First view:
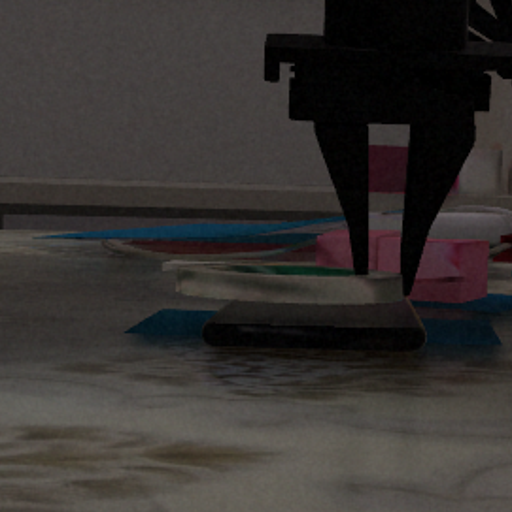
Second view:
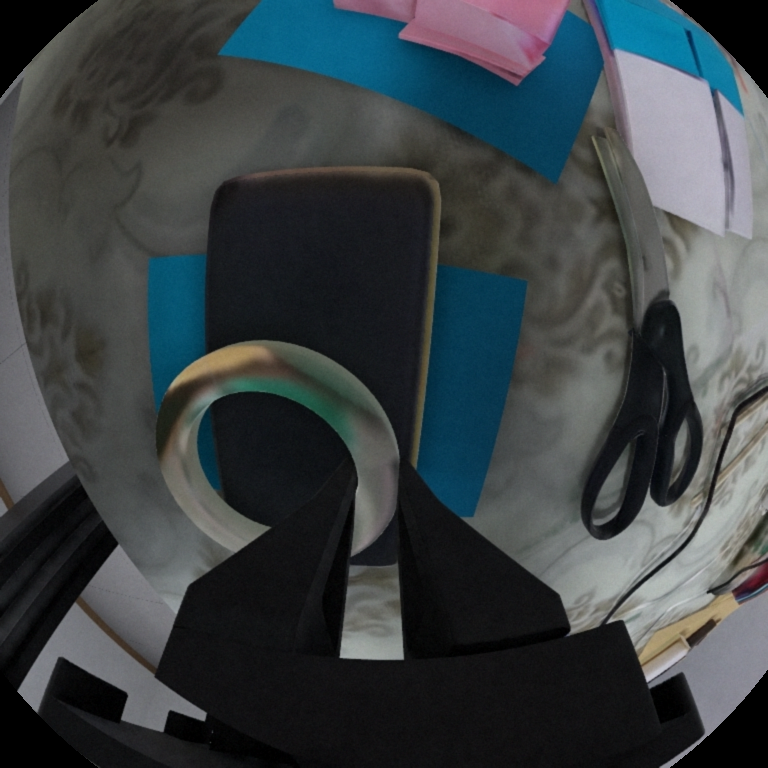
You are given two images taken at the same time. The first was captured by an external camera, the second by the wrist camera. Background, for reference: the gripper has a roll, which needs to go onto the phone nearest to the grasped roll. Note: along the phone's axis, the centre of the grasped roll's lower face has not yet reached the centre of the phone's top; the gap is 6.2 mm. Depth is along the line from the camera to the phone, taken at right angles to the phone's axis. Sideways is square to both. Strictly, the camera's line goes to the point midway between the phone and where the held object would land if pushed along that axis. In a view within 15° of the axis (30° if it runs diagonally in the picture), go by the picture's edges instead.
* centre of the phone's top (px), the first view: (318, 305)
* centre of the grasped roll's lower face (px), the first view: (289, 294)
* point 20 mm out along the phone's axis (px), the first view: (320, 258)
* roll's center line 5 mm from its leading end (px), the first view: (290, 282)
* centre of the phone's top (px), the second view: (305, 407)
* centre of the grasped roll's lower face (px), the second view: (273, 465)
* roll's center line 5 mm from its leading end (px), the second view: (269, 472)
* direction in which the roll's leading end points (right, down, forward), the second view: [-0.01, -0.30, 0.95]
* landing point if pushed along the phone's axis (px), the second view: (277, 457)
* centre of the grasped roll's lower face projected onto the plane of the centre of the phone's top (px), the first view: (289, 309)

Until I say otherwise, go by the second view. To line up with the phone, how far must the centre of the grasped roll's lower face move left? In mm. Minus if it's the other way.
-0.2

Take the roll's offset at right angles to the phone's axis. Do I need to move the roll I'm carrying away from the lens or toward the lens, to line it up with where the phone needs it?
I need to move it toward the lens.

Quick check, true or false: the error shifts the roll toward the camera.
False

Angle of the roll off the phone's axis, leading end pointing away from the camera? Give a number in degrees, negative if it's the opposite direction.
+1

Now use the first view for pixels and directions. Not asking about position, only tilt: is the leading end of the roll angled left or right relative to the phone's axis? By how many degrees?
0 degrees
